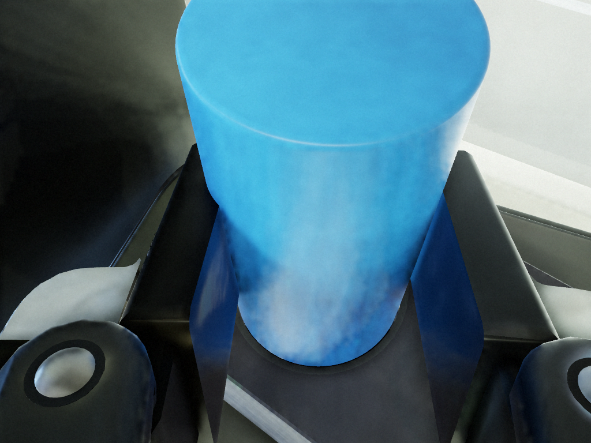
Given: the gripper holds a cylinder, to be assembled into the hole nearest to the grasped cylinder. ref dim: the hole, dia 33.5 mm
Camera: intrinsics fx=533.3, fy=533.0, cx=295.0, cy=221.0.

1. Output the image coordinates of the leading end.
(318, 288)
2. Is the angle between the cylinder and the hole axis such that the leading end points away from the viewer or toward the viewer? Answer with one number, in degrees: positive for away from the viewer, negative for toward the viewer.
-0.5
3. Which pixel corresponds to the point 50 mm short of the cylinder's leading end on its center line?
(328, 104)
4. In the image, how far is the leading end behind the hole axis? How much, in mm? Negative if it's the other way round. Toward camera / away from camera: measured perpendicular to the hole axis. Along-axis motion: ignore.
-2.0
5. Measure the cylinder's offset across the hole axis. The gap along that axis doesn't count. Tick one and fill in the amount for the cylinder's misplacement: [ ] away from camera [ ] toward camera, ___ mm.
Toward camera, 2.0 mm
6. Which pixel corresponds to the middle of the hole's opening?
(319, 285)
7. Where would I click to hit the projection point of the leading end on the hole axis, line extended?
(319, 278)
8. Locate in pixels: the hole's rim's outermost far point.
(321, 215)
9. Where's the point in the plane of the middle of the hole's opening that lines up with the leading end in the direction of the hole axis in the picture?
(318, 294)
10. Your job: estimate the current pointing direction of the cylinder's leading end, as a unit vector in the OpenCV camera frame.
[0.01, 0.53, 0.85]
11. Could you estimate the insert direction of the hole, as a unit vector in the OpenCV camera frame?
[0.02, 0.52, 0.85]
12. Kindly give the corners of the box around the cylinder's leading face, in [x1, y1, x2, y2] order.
[238, 220, 399, 367]
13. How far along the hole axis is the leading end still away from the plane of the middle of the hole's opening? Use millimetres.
3.2 mm
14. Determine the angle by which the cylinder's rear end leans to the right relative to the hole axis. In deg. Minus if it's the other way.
0.6
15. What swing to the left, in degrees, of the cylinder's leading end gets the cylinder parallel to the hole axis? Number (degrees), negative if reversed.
-0.6
